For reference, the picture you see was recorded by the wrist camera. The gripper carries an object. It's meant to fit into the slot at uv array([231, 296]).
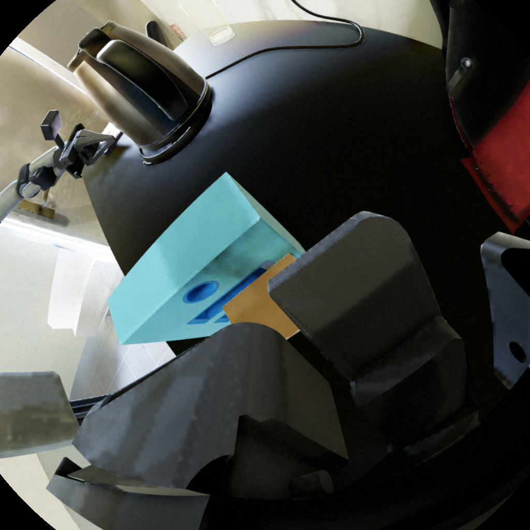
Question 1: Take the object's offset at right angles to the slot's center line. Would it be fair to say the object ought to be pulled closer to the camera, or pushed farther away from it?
pushed
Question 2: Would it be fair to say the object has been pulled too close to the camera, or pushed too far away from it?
pulled
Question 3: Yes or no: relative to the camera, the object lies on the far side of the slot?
No
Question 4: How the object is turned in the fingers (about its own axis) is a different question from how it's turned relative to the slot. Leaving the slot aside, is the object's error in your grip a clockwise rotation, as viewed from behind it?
No
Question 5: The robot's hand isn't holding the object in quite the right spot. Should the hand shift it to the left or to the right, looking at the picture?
It should shift it to the left.
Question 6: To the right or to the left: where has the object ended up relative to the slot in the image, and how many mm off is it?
To the right, 16.6 mm
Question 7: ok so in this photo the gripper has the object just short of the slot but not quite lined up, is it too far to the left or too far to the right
too far to the right
